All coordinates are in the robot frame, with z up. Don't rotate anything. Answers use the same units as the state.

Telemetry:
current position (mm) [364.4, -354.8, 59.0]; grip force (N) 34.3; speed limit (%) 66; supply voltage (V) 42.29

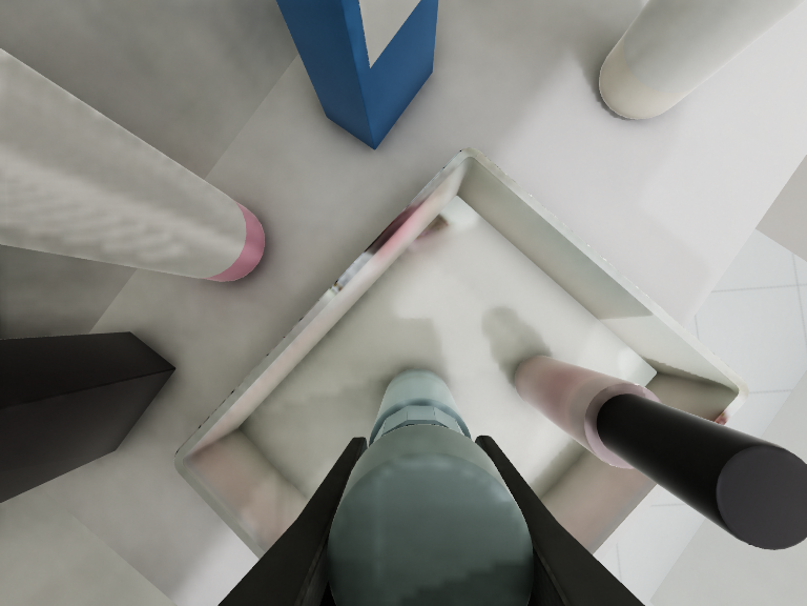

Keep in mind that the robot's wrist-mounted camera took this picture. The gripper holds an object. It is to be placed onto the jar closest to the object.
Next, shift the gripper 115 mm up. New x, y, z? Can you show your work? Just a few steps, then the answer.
Now at [364.4, -354.8, 59.0]
Move by [0.0, 0.0, 115.0]
x: 364.4 + 0.0 = 364.4
y: -354.8 + 0.0 = -354.8
z: 59.0 + 115.0 = 174.0
Answer: [364.4, -354.8, 174.0]
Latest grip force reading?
34.3 N
